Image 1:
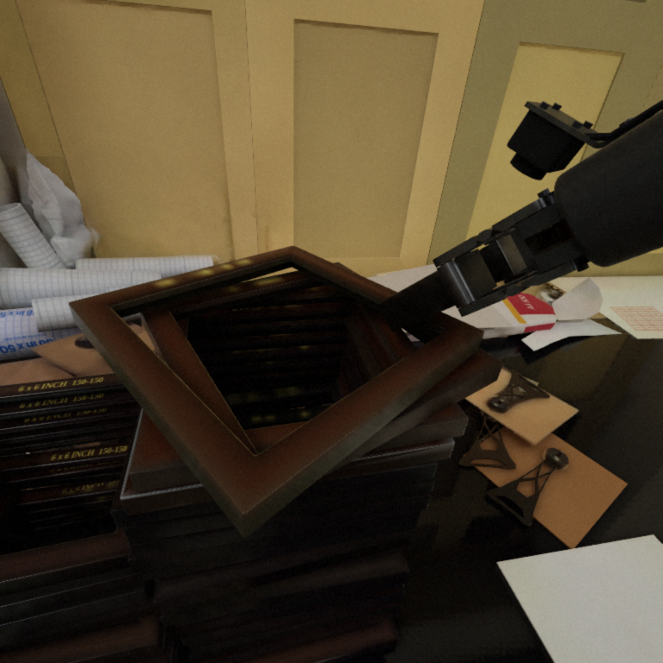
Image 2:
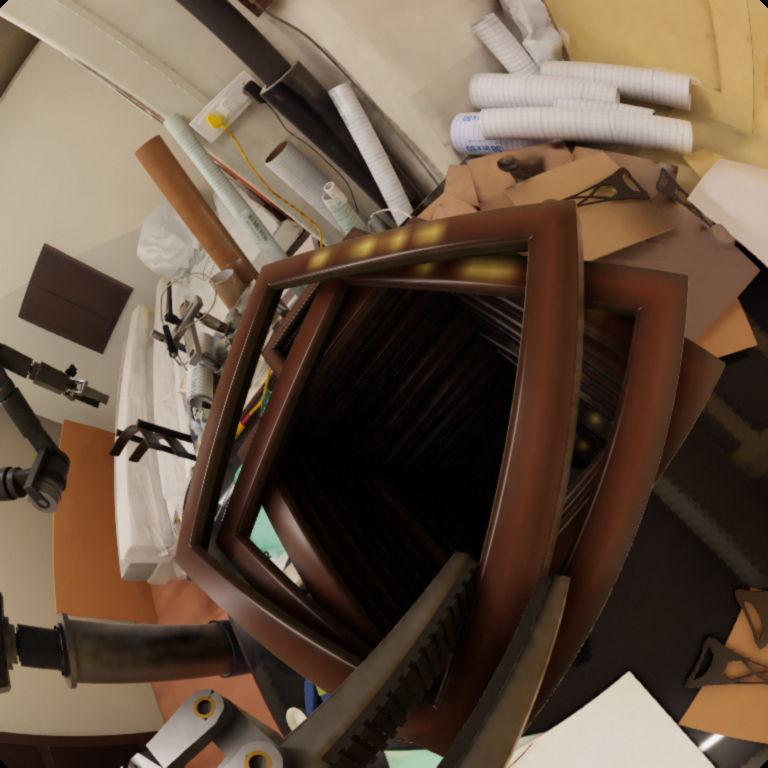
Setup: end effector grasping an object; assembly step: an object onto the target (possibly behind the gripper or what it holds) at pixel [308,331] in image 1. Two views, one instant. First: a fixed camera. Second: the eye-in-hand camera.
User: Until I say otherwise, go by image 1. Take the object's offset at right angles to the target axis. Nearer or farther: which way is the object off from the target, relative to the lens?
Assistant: Nearer

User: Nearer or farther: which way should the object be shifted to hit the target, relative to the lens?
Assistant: Farther

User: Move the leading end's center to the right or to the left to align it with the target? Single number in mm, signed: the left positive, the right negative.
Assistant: -18.7

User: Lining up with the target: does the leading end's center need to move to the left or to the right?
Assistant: Right

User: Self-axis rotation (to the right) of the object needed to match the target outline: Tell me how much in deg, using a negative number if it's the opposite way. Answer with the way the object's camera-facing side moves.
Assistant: -11

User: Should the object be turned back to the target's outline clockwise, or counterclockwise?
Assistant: clockwise

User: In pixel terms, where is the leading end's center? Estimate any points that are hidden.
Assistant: (279, 336)

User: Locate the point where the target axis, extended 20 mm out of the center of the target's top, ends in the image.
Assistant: (309, 305)

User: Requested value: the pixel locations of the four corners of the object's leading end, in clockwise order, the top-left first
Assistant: (74, 322), (292, 260), (478, 350), (245, 541)

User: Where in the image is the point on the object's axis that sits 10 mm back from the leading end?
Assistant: (279, 323)

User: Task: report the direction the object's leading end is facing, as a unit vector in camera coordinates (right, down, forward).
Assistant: [-0.07, 0.84, 0.54]

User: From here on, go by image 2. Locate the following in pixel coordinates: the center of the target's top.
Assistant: (390, 455)

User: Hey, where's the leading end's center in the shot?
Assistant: (340, 439)

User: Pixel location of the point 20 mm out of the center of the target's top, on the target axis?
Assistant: (356, 444)

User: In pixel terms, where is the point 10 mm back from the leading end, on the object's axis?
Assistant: (323, 433)

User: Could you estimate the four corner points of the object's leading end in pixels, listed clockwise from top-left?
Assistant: (279, 277), (582, 224), (485, 745), (195, 563)

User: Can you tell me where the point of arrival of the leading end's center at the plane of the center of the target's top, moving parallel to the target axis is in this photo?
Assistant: (347, 441)

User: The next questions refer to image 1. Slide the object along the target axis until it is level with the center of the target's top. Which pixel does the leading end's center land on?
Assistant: (280, 342)
